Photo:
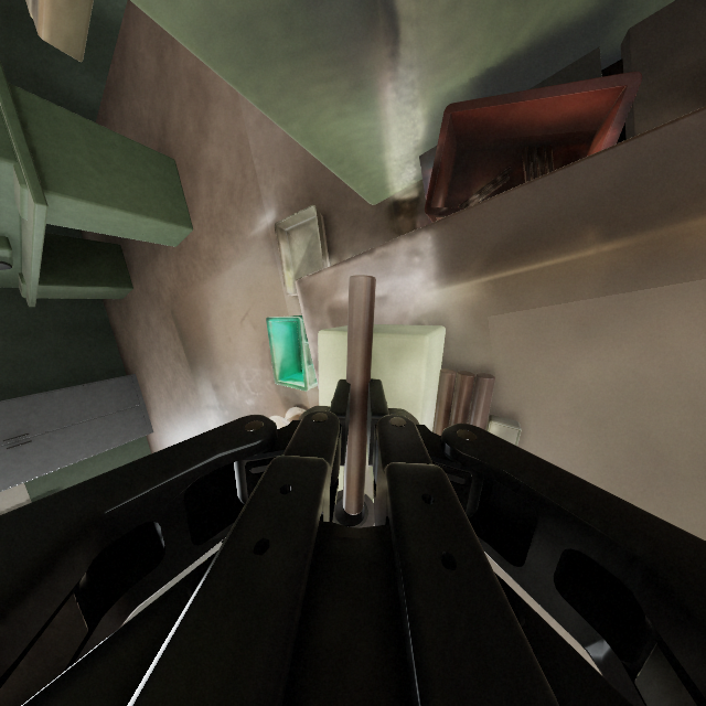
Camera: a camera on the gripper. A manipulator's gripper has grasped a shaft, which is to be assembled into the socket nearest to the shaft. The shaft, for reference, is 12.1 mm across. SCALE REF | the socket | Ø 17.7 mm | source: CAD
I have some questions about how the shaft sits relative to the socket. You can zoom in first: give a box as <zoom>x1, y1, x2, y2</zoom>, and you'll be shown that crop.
<zoom>280, 430, 400, 550</zoom>
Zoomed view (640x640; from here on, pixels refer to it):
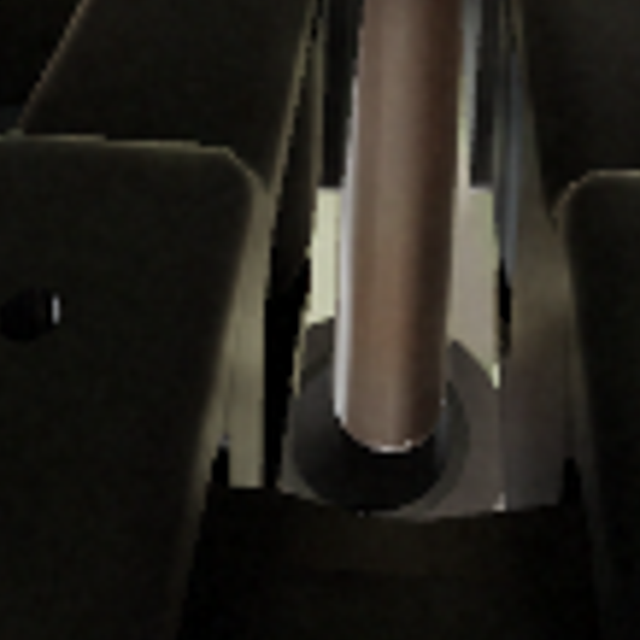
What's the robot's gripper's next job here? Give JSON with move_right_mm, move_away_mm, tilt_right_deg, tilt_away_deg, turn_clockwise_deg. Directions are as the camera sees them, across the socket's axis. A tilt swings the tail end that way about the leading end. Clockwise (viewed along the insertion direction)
{"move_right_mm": -1.9, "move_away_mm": -1.1, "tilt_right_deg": -1, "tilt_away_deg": -1, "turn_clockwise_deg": 0}
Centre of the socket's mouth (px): (370, 429)
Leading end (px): (389, 401)
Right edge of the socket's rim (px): (453, 431)
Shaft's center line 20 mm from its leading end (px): (395, 244)
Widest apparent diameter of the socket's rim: 166 px
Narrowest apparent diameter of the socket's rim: 157 px
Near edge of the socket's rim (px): (368, 514)
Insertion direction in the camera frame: [-0.02, 0.97, 0.24]
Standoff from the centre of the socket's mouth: 0.25 cm
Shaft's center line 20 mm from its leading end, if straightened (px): (392, 246)
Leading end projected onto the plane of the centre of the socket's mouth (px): (388, 420)
